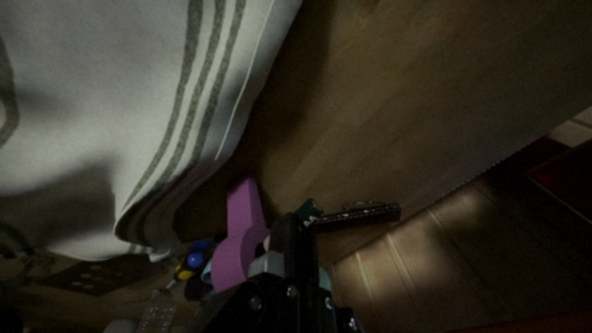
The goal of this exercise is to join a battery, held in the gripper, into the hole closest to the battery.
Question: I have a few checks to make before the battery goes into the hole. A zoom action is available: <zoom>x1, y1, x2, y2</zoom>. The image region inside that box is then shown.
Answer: <zoom>210, 160, 340, 290</zoom>
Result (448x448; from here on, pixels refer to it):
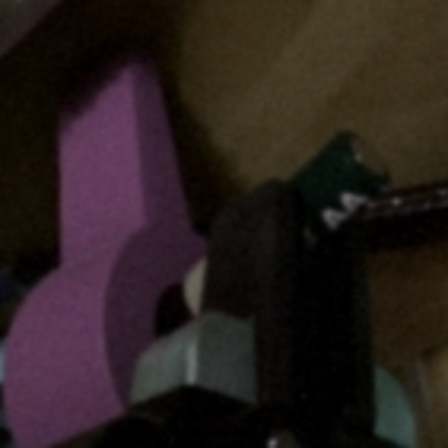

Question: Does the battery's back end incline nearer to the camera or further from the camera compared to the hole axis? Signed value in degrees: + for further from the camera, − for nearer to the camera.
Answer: -4

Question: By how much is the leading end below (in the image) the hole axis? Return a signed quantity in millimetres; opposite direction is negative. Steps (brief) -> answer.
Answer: Leading end at [205, 302], hole at [187, 329]
Gap along the axis ≈ 5.6 mm
Pushed straight in, it lands at [185, 310]
Its miss has a component of 18.0 px toward the top of the picture
Scale that way ≈ 4.99 px/mm
Offset = 18.0 / 4.99 = 3.6 mm
Final answer: -3.6

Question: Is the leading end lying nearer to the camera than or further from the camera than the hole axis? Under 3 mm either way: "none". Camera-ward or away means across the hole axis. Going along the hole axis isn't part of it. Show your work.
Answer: Leading end at [205, 302], hole at [187, 329]
Gap along the axis ≈ 5.6 mm
Pushed straight in, it lands at [185, 310]
Its miss has a component of 4.0 px further from the camera
Scale that way ≈ 3.12 px/mm
Offset = 4.0 / 3.12 = 1.3 mm
Final answer: none

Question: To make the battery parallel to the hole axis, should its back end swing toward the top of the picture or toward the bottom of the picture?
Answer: Down

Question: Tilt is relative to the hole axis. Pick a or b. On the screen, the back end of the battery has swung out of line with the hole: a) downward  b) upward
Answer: b
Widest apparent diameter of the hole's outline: 100 px
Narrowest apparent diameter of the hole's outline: 61 px
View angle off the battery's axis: 50°
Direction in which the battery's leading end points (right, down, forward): [-0.66, 0.69, 0.29]
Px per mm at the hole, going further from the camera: 3.2
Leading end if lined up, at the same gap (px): [206, 321]
